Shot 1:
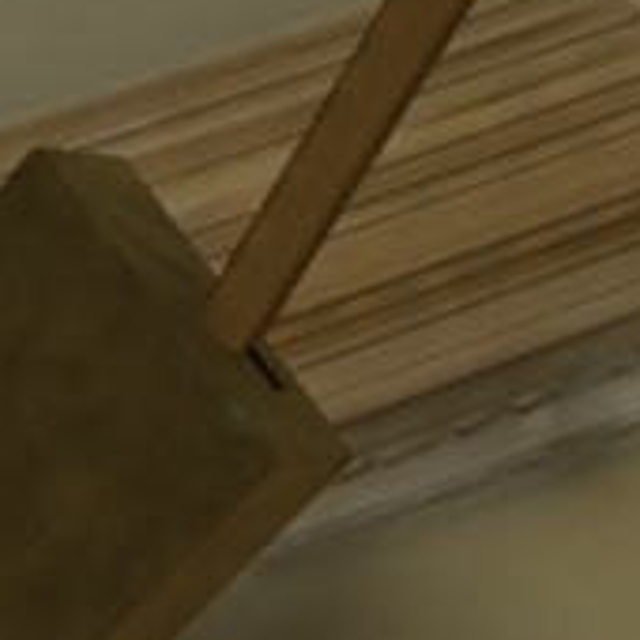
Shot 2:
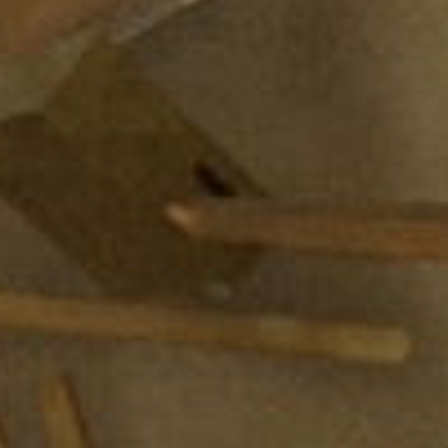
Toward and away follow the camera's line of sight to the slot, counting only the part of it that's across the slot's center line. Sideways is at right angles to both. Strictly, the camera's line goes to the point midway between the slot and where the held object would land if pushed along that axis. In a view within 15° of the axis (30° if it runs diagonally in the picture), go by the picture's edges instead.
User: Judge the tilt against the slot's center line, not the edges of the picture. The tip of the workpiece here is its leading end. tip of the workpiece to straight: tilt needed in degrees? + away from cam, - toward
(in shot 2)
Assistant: -13°
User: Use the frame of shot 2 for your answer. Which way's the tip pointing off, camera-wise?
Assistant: Away from the camera.
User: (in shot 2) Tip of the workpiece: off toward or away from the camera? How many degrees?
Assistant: Away, 13°
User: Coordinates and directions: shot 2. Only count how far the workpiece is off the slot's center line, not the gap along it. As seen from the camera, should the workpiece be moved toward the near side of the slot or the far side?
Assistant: far
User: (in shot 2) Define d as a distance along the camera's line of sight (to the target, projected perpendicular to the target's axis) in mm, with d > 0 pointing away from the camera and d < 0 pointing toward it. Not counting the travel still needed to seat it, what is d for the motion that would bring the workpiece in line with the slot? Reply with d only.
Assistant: 4.9
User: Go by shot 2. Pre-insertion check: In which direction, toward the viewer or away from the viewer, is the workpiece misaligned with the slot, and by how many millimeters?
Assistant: Toward the viewer, 4.9 mm
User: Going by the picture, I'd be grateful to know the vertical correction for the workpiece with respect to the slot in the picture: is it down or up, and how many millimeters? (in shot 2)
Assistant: Up, 3.0 mm
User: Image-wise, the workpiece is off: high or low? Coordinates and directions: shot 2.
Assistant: Low
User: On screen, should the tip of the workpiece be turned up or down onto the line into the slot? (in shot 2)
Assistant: down
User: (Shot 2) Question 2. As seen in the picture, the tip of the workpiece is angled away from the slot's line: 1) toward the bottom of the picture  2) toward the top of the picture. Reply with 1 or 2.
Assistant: 2
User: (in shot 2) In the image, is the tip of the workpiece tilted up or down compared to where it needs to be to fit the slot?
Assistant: up
